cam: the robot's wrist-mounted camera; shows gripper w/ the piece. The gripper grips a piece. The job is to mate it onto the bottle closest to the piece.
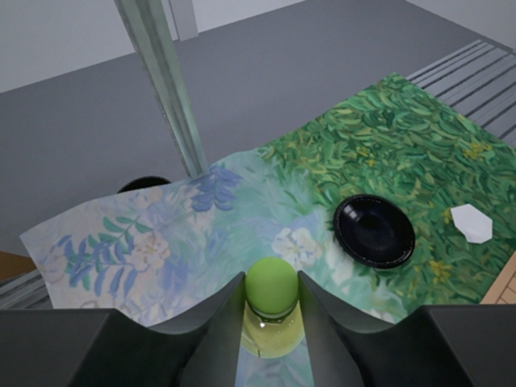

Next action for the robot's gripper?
Tilt the piece's upper end 4° right, pivoting on its leading end. Shift the piece 5 mm toward the bottom of the picture. Then push it straight on.
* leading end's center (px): (272, 290)
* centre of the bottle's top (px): (272, 300)
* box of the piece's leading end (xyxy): [245, 262, 299, 321]
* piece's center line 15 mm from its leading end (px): (271, 285)
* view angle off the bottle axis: 8°
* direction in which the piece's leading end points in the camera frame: [0.07, 0.53, 0.85]
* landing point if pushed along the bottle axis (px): (271, 291)
